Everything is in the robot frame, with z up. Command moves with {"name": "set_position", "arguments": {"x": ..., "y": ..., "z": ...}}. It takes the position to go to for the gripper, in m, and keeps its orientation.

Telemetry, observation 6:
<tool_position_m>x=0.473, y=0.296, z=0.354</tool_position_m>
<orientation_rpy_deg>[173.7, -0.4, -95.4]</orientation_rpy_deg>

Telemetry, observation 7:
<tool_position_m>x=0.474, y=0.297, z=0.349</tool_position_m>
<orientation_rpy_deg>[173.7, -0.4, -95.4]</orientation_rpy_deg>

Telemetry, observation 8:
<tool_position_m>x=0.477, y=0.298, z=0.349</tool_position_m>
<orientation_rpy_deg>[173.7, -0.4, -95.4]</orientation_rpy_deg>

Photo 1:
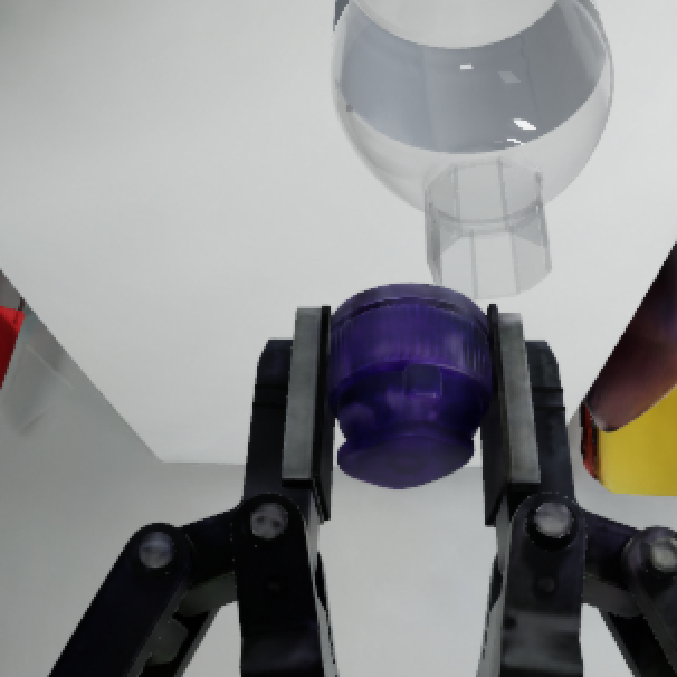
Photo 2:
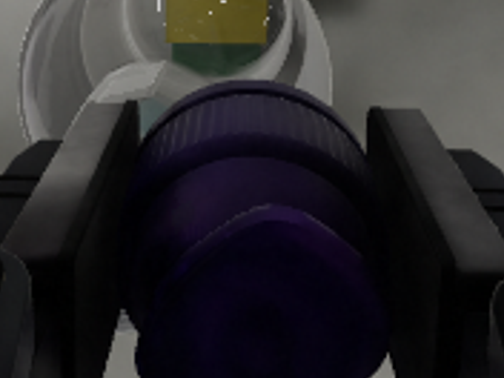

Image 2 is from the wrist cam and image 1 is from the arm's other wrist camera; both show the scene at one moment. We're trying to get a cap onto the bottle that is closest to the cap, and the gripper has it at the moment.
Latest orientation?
[173.7, -0.4, -95.4]
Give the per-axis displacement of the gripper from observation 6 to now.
x=0.004, y=0.002, z=-0.005
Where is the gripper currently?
x=0.477, y=0.298, z=0.349
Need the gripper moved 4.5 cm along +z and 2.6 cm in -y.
{"name": "set_position", "arguments": {"x": 0.477, "y": 0.272, "z": 0.394}}
